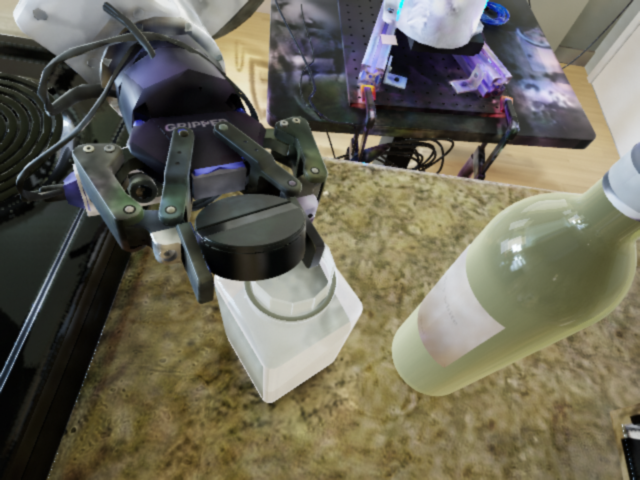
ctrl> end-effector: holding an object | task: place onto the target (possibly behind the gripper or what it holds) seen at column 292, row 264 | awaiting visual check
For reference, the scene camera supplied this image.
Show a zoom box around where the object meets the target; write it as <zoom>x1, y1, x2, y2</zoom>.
<zoom>90, 110, 390, 410</zoom>
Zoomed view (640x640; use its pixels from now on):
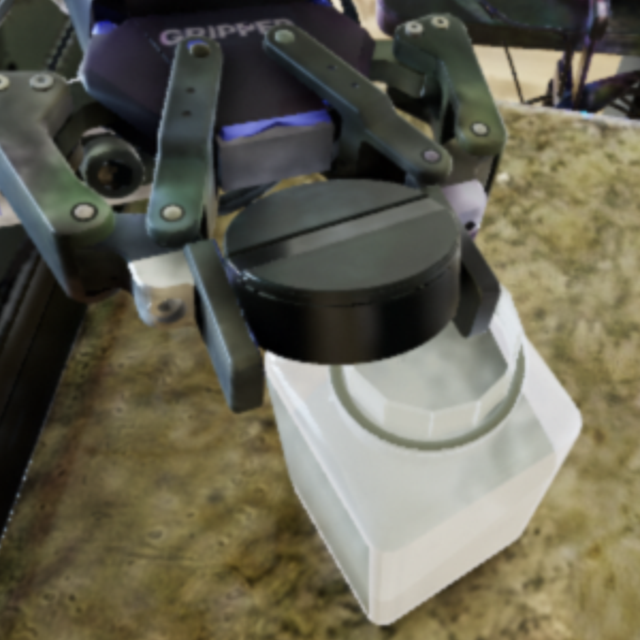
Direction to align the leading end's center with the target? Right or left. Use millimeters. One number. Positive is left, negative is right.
-21.9
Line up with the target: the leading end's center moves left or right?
Right
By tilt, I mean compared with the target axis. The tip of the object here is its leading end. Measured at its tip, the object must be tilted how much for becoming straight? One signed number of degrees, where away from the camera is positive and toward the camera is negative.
+27°
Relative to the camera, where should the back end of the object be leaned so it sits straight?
Toward the camera
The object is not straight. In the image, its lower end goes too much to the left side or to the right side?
right
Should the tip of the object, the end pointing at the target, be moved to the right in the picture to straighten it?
No
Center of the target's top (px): (432, 329)
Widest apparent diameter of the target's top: 183 px
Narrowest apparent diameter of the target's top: 161 px
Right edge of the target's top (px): (523, 333)
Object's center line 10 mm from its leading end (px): (345, 263)
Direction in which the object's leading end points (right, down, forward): [-0.03, 0.85, 0.53]
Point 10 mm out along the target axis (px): (434, 311)
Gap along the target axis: 15.9 mm
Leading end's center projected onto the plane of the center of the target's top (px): (348, 327)
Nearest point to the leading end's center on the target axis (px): (436, 300)
